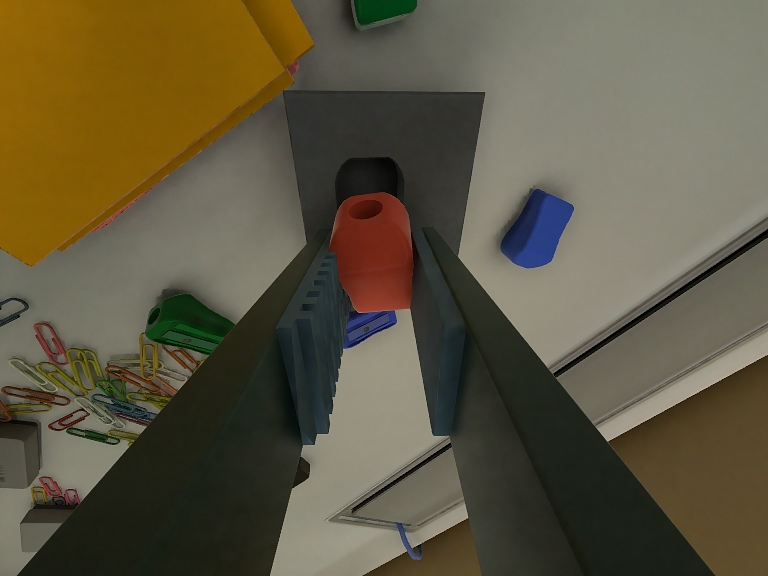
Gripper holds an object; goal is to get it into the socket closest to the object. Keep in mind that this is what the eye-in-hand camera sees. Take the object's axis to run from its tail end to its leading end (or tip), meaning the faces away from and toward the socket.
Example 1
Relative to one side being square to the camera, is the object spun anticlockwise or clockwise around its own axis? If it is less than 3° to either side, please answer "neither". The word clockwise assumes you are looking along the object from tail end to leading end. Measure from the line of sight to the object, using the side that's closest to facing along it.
Anticlockwise
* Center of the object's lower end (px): [378, 248]
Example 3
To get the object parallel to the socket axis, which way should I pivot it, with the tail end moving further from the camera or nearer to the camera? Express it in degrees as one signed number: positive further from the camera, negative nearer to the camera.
-11
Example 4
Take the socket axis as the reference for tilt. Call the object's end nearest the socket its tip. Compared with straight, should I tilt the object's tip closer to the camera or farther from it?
Farther from the camera.
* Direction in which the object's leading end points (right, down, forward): [0.01, -0.74, 0.68]
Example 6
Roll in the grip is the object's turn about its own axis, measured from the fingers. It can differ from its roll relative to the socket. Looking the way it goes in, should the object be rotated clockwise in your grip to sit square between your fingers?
Yes
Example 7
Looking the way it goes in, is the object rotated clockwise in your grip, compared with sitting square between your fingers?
No
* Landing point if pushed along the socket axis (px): [371, 226]
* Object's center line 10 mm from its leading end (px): [377, 272]
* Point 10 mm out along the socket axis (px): [374, 229]
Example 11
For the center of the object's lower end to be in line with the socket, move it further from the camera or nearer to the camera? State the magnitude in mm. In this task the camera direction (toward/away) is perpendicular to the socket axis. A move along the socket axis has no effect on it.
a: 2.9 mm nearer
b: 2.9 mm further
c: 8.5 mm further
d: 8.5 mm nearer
a
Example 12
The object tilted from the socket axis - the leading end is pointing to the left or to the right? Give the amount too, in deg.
13° right
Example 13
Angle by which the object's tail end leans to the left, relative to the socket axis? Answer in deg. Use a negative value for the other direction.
13
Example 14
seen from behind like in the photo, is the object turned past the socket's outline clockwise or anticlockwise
anticlockwise
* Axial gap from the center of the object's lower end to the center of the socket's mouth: 17.0 mm
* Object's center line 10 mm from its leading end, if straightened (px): [383, 264]
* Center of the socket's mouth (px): [370, 218]
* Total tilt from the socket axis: 17°
